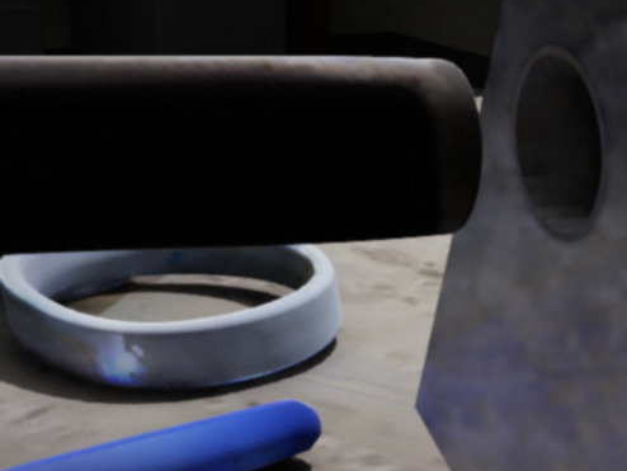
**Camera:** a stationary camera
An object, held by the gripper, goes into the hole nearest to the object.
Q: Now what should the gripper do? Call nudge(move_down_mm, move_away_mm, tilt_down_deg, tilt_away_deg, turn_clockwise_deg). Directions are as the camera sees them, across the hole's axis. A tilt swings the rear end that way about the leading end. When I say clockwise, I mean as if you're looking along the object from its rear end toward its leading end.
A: nudge(-0.2, -4.3, -1, -1, 0)
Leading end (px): [452, 148]
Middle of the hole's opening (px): [556, 145]
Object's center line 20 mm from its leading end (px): [255, 151]
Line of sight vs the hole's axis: 61.8°
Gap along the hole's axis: 10.0 mm
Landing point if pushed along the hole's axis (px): [537, 147]
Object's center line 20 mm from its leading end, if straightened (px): [255, 148]
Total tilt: 1.2°
